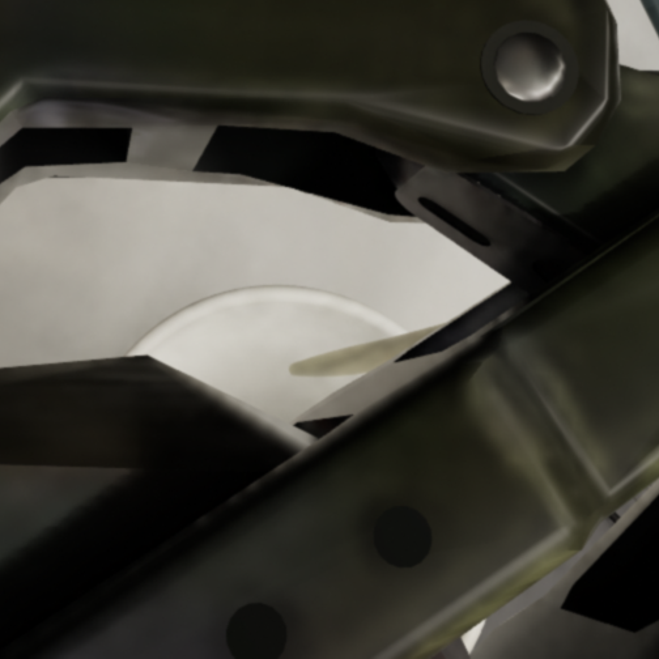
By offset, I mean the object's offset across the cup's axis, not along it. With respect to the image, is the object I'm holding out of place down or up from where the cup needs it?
up
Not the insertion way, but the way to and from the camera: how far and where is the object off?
7 mm too far from the camera
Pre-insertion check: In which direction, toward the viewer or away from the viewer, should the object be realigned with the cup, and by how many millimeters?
Toward the viewer, 7 mm
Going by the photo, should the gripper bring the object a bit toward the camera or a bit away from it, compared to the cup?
A bit toward the camera, 7 mm.
